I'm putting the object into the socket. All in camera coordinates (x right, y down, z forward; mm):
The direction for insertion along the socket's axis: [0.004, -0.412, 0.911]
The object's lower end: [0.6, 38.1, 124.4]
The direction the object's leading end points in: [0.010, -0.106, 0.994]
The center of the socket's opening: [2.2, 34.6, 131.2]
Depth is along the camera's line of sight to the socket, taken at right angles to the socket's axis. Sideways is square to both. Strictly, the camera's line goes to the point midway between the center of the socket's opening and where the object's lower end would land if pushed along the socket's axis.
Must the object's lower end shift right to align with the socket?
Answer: Yes
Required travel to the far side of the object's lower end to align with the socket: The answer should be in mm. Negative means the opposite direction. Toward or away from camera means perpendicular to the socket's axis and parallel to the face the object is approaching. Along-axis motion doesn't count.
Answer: -0.3
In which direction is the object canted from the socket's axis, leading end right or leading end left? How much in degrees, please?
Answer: 0°
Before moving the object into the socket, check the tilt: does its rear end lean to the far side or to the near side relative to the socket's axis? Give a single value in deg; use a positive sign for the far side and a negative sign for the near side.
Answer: -18
